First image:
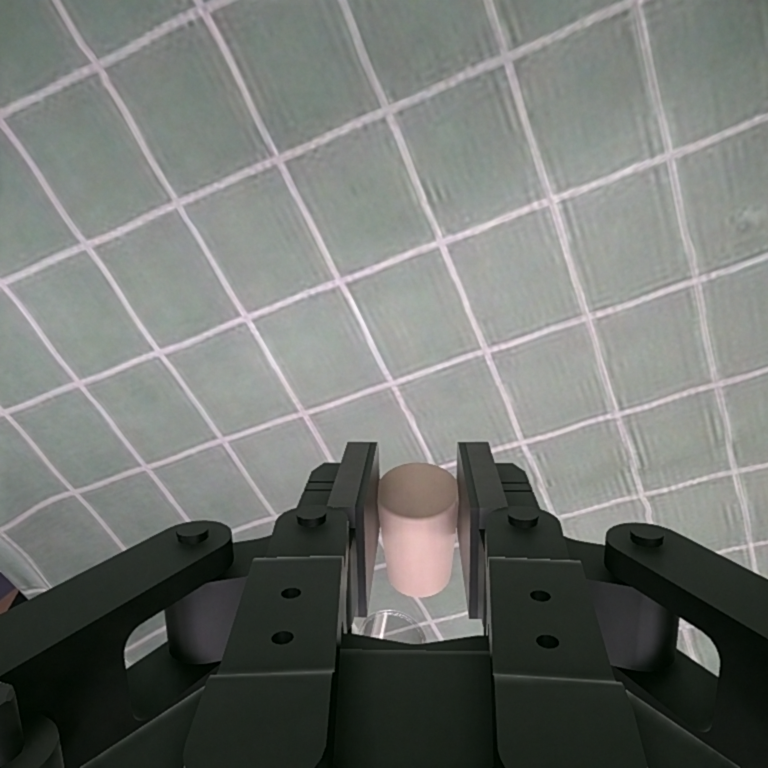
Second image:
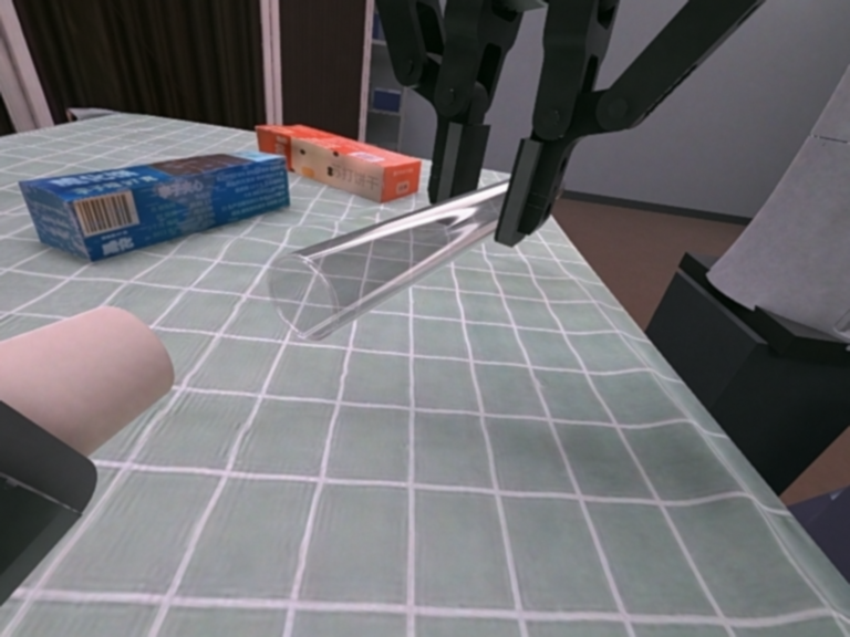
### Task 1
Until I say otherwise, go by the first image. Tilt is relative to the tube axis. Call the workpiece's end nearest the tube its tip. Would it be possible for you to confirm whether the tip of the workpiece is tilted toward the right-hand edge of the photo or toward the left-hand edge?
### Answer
It is tilted toward the right-hand edge.
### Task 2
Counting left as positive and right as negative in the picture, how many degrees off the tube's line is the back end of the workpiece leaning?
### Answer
11°
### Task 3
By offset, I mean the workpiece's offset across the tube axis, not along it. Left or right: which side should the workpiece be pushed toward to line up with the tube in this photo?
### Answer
left
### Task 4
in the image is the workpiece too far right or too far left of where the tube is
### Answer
too far right
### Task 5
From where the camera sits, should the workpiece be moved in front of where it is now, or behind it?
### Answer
behind
